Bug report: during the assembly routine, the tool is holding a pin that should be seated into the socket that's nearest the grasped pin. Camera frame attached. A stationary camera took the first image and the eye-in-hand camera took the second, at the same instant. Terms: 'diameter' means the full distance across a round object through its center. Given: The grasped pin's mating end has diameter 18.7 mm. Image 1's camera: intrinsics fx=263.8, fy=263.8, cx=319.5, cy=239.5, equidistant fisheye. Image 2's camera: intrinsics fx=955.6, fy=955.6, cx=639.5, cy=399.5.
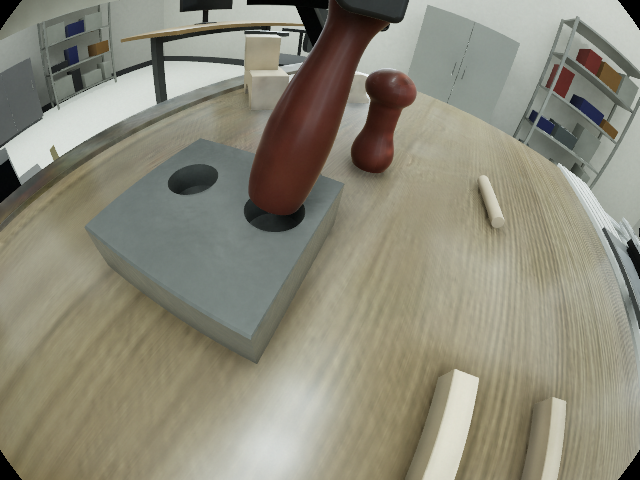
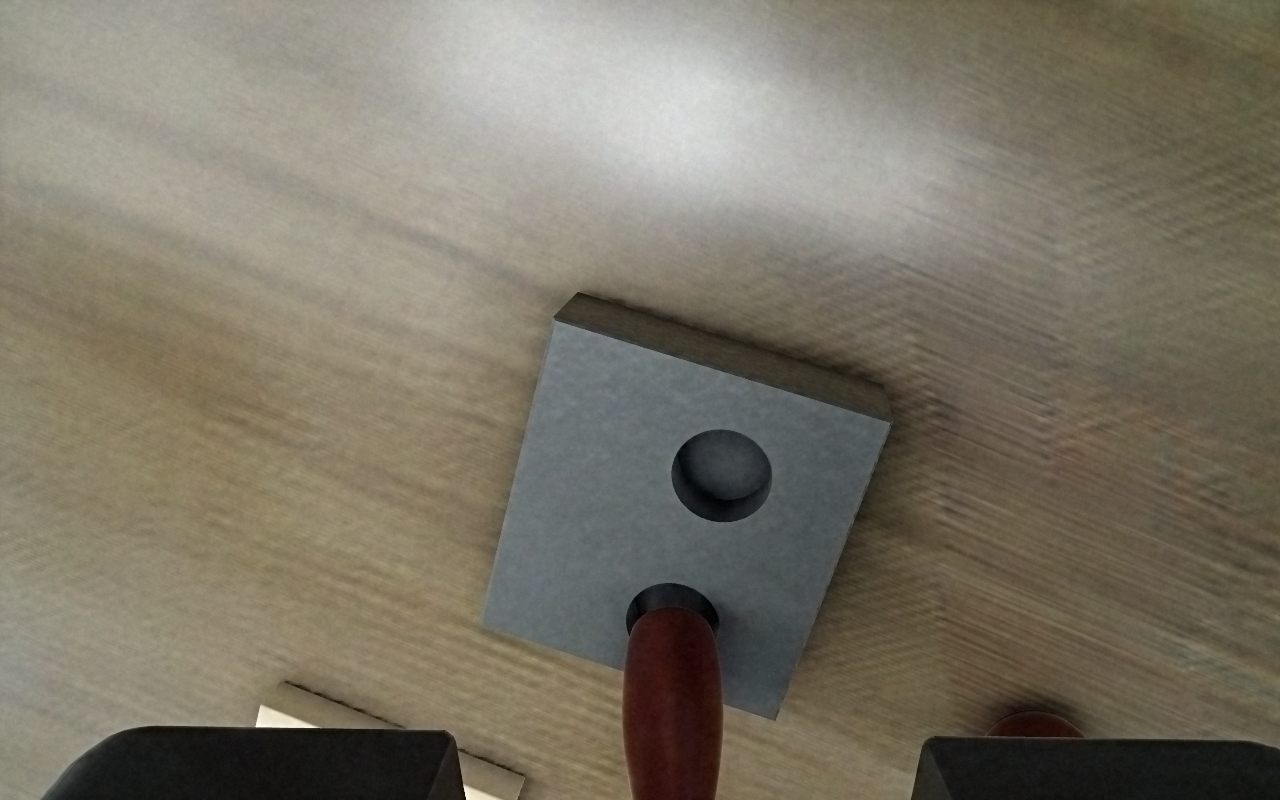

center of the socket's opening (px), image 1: (274, 209)
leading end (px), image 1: (273, 198)
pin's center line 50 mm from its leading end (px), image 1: (345, 37)
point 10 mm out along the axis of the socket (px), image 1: (275, 183)
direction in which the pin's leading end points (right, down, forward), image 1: [-0.40, 0.69, 0.61]
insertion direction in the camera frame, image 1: [-0.15, 0.66, 0.73]
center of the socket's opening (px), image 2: (672, 624)
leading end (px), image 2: (671, 634)
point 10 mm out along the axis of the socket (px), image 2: (666, 652)
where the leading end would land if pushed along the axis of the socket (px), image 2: (674, 623)
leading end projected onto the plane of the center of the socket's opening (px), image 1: (273, 208)
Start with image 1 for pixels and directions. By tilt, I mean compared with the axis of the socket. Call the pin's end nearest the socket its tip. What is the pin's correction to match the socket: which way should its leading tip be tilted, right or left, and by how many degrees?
Right, 16 degrees
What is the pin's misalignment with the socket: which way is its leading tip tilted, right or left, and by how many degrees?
Left, 16 degrees
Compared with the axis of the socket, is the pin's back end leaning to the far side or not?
yes
